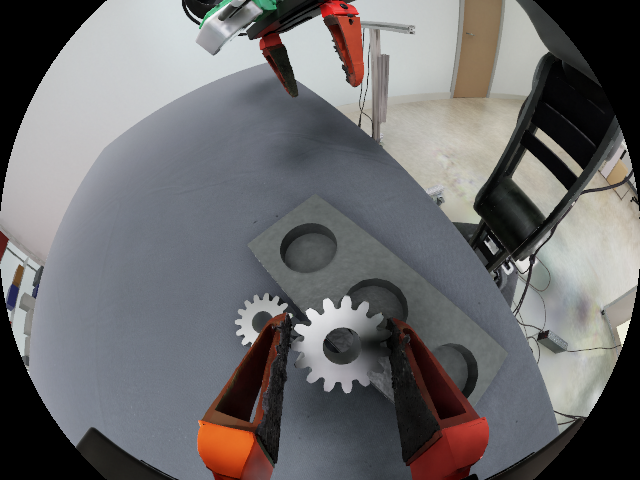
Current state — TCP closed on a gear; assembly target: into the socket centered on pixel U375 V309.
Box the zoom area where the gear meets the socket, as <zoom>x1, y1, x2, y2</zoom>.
<zoom>200, 210, 470, 480</zoom>
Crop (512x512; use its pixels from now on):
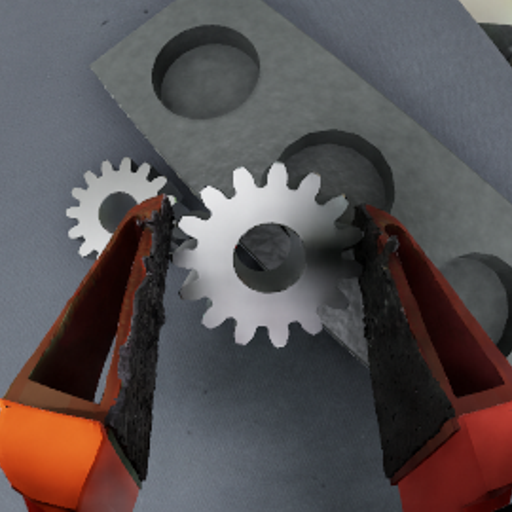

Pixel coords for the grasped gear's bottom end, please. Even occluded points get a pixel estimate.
(262, 244)

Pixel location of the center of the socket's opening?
(332, 188)

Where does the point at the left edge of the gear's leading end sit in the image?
(184, 246)

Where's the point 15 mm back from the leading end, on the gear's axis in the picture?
(266, 252)

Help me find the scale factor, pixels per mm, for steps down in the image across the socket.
2.7

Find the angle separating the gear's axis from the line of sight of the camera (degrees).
8

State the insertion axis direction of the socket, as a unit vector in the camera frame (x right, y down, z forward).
[0.13, 0.54, 0.83]

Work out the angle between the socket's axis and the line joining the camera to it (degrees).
16

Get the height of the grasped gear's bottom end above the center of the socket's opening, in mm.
27.4

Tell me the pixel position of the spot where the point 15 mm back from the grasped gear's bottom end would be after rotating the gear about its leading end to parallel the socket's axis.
(259, 237)

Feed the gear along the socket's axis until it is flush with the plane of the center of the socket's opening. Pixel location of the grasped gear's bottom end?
(266, 254)

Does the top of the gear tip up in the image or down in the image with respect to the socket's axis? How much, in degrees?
14° down

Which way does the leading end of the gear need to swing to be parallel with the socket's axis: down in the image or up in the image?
Down

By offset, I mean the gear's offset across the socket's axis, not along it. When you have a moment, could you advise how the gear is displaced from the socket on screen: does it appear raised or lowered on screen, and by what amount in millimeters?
Lowered, 21.5 mm

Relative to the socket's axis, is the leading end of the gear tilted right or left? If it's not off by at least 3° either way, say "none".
Left

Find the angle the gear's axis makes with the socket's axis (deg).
16
